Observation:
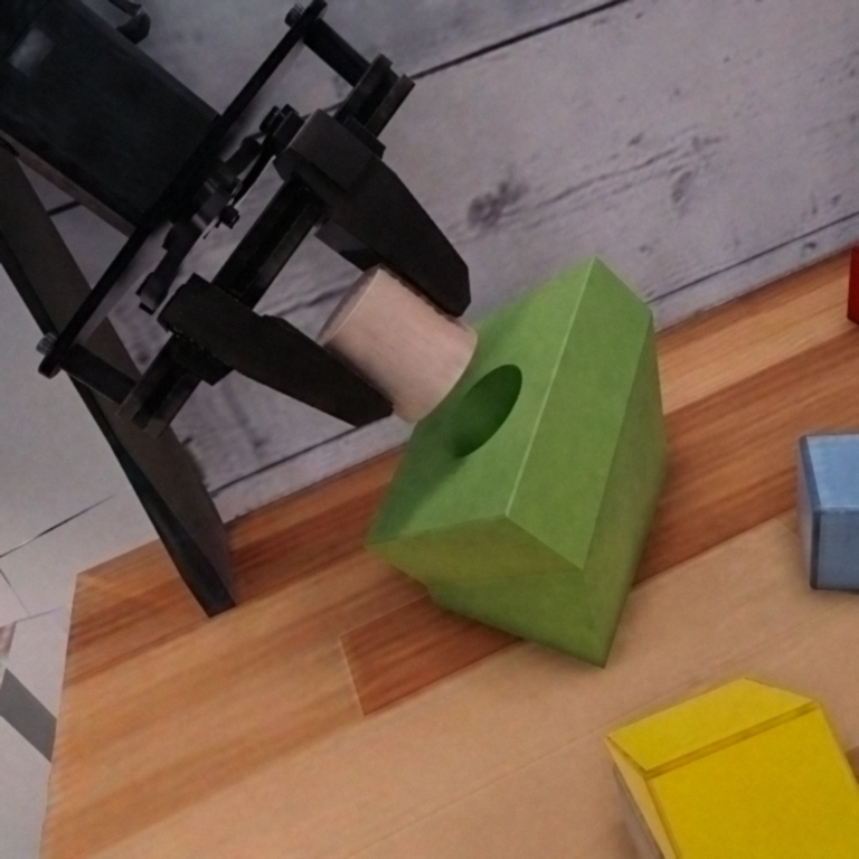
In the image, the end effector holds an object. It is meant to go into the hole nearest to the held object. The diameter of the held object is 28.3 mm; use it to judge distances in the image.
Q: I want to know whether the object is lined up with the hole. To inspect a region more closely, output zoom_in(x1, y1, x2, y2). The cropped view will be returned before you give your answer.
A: zoom_in(290, 190, 630, 530)
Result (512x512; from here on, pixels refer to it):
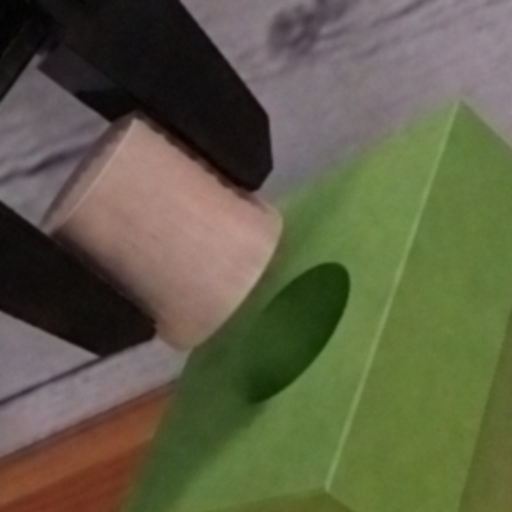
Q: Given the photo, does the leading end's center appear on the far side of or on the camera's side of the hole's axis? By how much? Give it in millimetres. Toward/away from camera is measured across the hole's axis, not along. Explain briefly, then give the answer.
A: Leading end at (227, 282), hole at (288, 331)
Gap along the axis ≈ 15.2 mm
Pushed straight in, it lands at (293, 333)
Its miss has a component of 5.3 px towards the camera
Scale that way ≈ 2.45 px/mm
Offset = 5.3 / 2.45 = 2.2 mm
=> camera's side, 2.2 mm
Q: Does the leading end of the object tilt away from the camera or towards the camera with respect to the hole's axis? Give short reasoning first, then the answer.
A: If it were straight, the object would be seen about 70° from end-on
It's seen about 74° from end-on
Its tail end leans 74 - 70 = 4° away from the camera, so its leading end points towards the camera
=> towards
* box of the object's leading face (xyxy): [173, 212, 284, 353]
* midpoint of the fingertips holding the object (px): (190, 252)
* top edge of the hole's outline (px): (340, 264)
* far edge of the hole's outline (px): (262, 311)
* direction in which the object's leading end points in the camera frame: [0.77, 0.56, 0.31]
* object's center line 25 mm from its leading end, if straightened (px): (108, 190)
